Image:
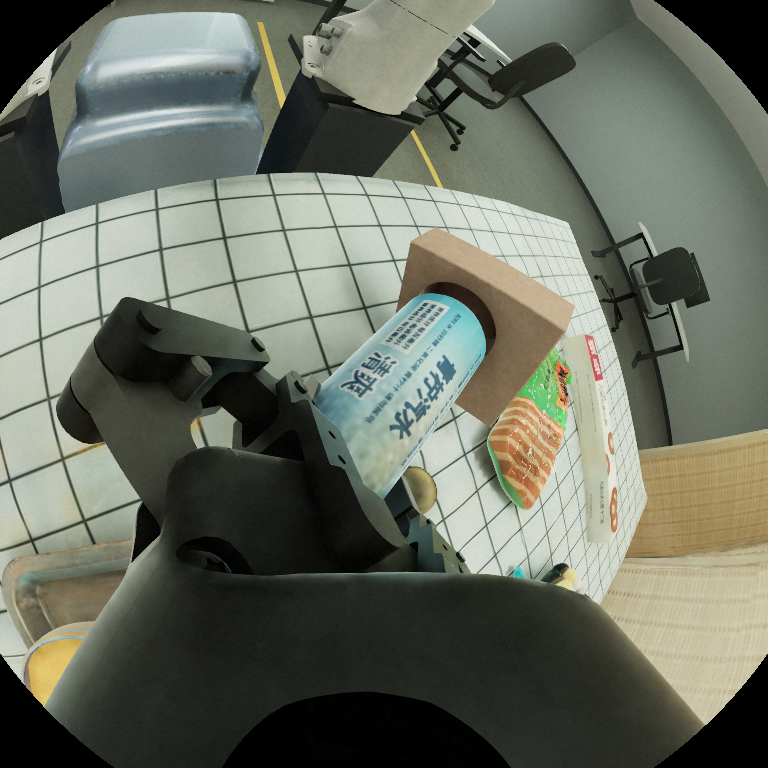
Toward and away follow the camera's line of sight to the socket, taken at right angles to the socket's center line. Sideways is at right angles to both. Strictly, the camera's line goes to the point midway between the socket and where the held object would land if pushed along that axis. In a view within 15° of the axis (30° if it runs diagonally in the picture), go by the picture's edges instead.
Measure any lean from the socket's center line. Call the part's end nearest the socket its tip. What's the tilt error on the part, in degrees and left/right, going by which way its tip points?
2° left
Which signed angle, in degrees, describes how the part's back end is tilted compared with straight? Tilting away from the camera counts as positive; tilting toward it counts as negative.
+2°
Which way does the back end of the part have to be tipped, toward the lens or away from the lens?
Toward the lens
